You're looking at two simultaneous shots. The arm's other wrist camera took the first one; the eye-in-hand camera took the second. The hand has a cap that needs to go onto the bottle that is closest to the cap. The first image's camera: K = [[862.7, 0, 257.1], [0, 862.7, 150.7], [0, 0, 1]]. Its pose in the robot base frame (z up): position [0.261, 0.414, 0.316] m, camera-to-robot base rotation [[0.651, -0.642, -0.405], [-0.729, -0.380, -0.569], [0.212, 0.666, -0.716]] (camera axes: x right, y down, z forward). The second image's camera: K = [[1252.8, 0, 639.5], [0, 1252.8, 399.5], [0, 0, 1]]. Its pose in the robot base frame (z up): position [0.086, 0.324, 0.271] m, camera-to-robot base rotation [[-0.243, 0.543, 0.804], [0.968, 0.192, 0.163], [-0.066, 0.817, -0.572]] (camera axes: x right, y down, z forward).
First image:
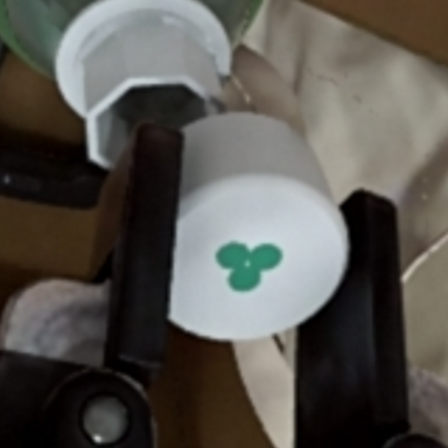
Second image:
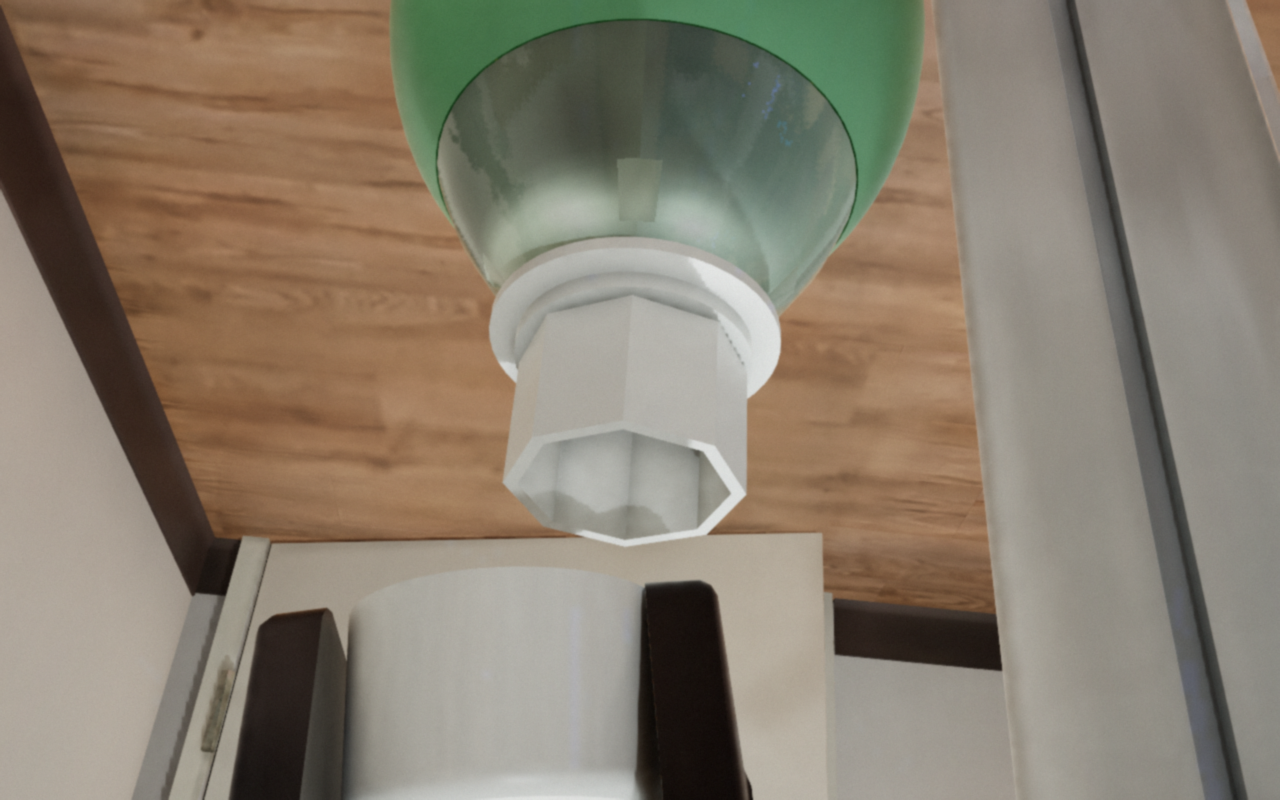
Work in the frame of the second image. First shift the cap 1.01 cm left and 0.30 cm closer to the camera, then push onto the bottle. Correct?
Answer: Not yet. That move goes the wrong way. Swing the cap's tail end 8° left and 8° closer to the camera, pivoting on its leading end. Move the cap 1.01 cm right and 0.30 cm closer to the camera. Then slide it straight on.
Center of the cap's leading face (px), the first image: (231, 193)
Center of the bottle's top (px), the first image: (157, 131)
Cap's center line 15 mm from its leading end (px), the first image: (245, 251)
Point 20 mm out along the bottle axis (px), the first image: (173, 217)
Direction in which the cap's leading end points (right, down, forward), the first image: [-0.16, -0.52, 0.84]
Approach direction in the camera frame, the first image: [-0.21, -0.67, 0.72]
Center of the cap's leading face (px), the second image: (507, 618)
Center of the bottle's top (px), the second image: (624, 489)
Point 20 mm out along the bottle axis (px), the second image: (608, 675)
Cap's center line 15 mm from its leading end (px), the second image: (510, 777)
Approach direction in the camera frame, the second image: [0.07, -0.82, 0.57]
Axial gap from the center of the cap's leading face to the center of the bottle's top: 1.40 cm
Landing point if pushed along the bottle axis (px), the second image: (524, 493)
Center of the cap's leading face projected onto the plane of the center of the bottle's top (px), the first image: (216, 136)
